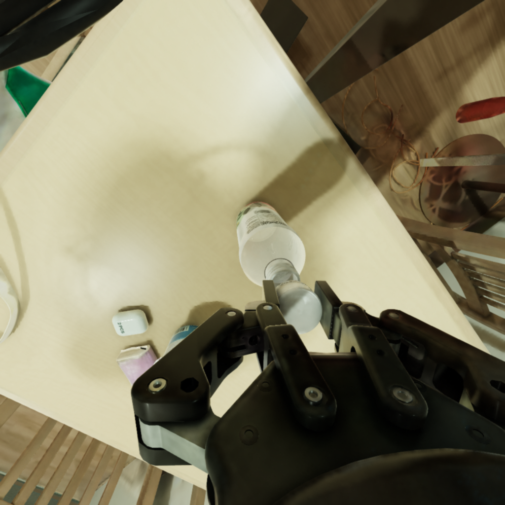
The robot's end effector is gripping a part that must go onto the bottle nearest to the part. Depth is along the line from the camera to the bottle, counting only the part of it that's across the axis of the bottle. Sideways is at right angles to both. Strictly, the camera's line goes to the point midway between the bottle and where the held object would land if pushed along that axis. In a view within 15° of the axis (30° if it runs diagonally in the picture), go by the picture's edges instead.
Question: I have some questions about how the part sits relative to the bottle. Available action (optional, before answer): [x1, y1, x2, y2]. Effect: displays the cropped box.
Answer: [240, 240, 350, 350]
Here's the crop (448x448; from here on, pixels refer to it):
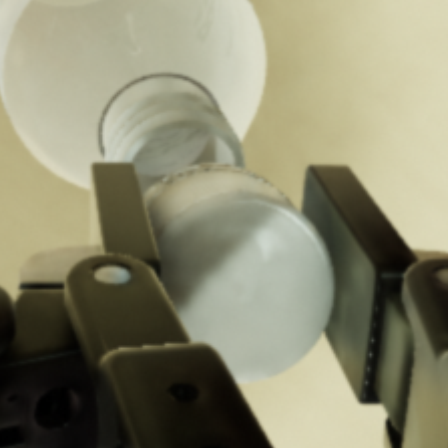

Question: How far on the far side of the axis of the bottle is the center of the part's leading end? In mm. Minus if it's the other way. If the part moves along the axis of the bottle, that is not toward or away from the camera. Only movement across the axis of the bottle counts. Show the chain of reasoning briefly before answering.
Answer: Leading end at [212, 255], bottle at [181, 178]
Gap along the axis ≈ 20.8 mm
Pushed straight on, it lands at [186, 196]
Its miss has a component of 17.9 px to the far side
Scale that way ≈ 4.46 px/mm
Offset = 17.9 / 4.46 = 4.0 mm
Answer: 4.0

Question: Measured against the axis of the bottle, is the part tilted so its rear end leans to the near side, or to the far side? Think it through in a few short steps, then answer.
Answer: If it were straight, the part would be seen about 36° from end-on
It's seen about 16° from end-on
Its rear end leans 36 - 16 = 20° to the near side, so its leading end points to the far side
Answer: Near side
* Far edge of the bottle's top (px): [204, 229]
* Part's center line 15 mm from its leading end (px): [229, 275]
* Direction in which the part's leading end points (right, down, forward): [-0.02, -0.01, 1.00]
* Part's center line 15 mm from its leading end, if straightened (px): [234, 306]
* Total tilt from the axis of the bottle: 21 deg
